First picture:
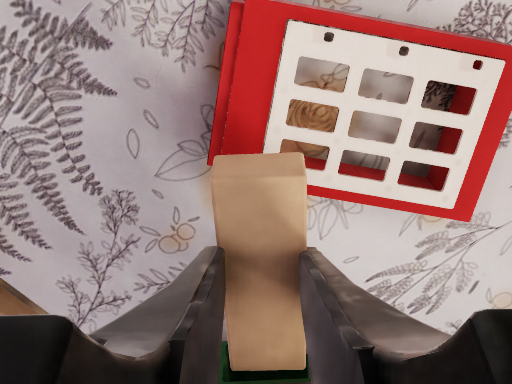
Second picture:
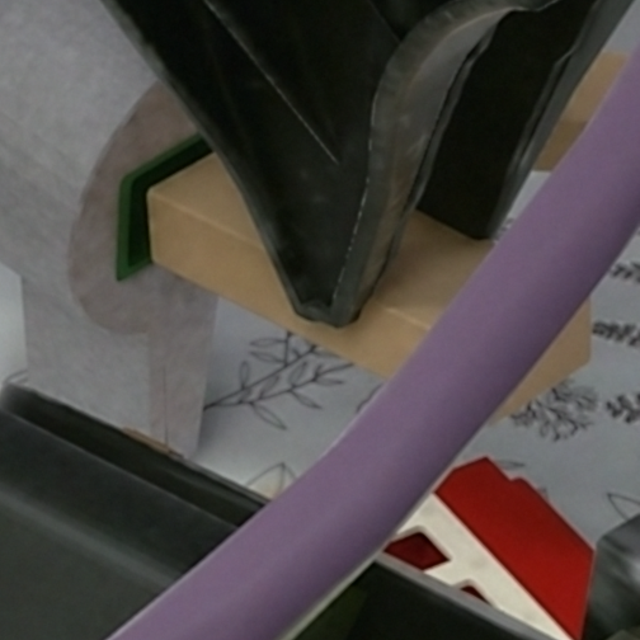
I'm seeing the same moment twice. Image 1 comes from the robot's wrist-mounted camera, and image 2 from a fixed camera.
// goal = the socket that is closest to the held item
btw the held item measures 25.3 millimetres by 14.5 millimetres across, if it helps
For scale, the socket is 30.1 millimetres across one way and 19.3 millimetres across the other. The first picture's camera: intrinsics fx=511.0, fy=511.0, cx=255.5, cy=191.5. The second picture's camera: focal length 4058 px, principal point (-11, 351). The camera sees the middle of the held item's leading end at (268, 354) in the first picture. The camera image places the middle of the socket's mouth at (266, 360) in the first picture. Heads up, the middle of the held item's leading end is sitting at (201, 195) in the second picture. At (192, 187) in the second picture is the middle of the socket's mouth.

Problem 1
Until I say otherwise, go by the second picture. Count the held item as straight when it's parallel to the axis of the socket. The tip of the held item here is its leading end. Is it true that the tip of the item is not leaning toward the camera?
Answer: Yes

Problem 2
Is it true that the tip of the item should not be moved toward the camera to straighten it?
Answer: No

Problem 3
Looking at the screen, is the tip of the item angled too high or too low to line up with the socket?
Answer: Too low

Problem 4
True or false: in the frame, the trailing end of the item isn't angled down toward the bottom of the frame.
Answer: True

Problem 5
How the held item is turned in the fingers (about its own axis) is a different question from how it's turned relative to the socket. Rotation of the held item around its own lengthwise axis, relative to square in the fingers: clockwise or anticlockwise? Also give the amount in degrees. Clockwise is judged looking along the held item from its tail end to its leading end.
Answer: clockwise, 1°
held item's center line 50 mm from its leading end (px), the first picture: (262, 239)
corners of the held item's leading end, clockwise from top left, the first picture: (232, 339), (303, 337), (306, 370), (230, 372)
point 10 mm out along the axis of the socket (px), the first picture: (264, 337)
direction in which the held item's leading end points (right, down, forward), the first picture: [0.05, 0.85, 0.53]
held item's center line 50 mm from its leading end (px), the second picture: (421, 301)
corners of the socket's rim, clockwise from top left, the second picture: (130, 180), (257, 105), (251, 194), (126, 270)
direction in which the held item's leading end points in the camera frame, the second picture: [-0.66, -0.36, 0.65]
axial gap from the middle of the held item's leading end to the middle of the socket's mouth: 2.8 mm
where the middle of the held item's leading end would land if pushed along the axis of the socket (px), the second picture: (189, 187)
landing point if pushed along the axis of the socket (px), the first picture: (268, 360)

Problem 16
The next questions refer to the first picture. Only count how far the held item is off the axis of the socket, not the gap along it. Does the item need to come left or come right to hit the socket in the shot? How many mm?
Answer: Left, 0.7 mm
